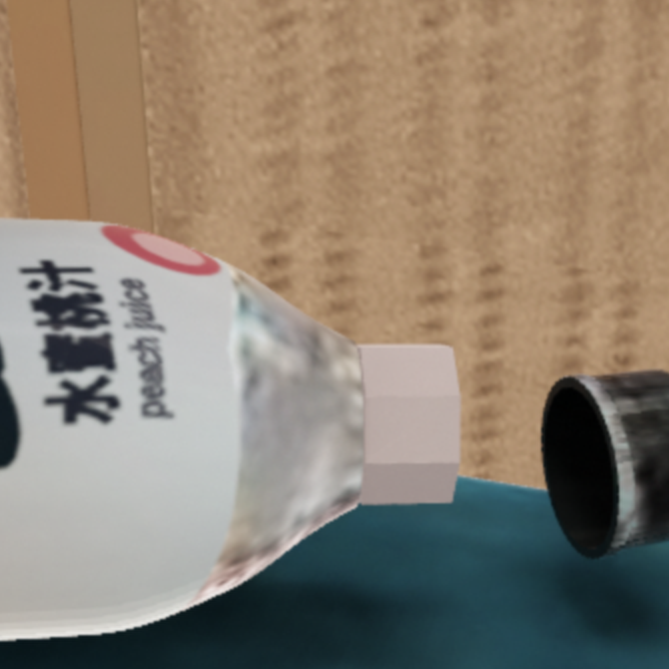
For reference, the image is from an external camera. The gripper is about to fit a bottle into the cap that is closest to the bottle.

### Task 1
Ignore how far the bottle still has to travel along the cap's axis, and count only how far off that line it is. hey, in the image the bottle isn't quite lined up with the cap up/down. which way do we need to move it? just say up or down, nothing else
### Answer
down

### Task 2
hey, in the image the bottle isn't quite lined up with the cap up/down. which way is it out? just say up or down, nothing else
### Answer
up

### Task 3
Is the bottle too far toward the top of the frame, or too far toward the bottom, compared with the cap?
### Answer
Too far toward the top

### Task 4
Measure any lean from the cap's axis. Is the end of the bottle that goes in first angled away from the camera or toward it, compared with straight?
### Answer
toward

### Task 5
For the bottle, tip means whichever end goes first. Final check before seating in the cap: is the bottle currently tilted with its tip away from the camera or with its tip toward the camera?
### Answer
It is tilted with its tip 10° toward the camera.

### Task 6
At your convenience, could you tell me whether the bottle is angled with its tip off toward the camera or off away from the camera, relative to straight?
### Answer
Toward

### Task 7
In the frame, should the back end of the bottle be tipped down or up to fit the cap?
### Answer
down

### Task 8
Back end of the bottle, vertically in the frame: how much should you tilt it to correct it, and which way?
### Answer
8°, down

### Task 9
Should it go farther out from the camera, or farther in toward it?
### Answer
Farther out from the camera, 8.5 mm.

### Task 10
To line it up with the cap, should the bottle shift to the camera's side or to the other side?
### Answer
the other side
